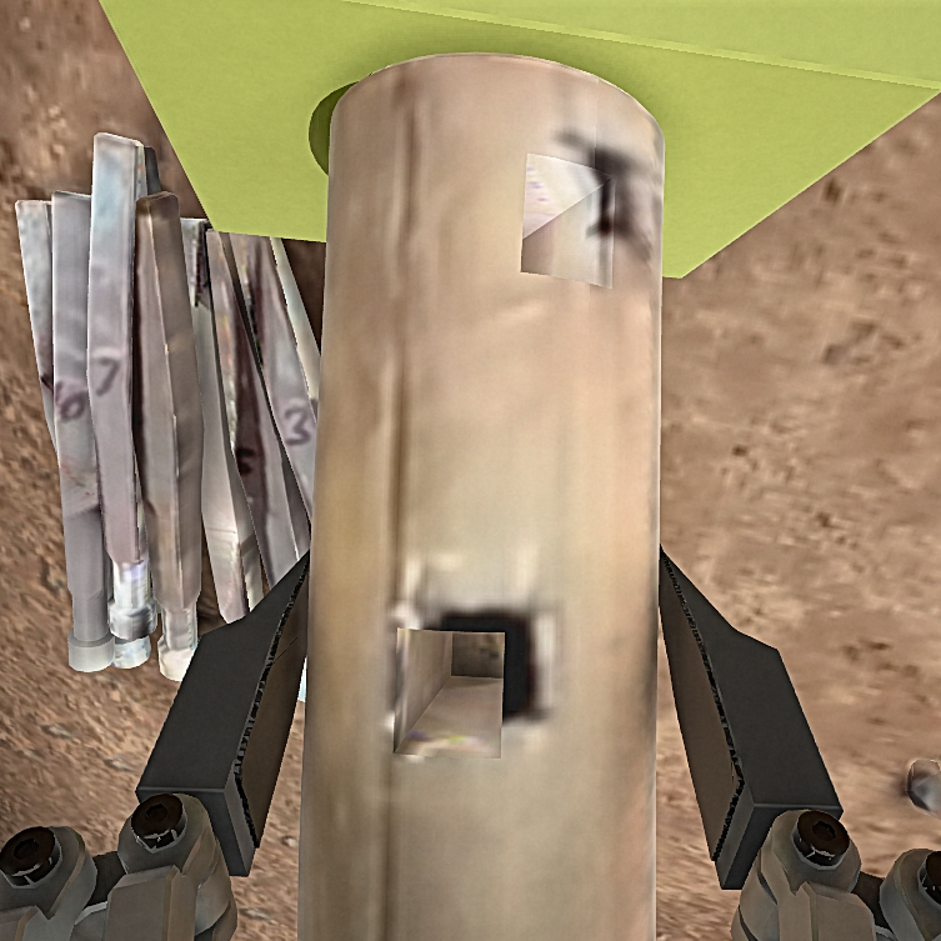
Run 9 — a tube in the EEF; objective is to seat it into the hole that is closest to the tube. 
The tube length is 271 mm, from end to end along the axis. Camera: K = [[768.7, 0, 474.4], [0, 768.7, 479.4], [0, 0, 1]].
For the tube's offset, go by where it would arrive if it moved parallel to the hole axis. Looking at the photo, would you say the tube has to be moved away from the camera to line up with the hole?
Yes
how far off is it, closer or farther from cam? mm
closer, 14.6 mm
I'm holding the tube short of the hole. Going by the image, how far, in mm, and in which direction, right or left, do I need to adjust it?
6.8 mm, left
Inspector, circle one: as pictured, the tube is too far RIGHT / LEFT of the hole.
Right
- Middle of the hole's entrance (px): (456, 164)
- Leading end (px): (491, 145)
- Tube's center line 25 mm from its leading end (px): (487, 272)
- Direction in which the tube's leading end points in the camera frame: [0.03, -1.00, 0.05]
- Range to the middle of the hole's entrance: 17.6 cm
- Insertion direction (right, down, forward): [0.05, -1.00, 0.05]
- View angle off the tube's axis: 64 deg
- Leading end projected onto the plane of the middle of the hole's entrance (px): (491, 131)
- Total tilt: 1 deg
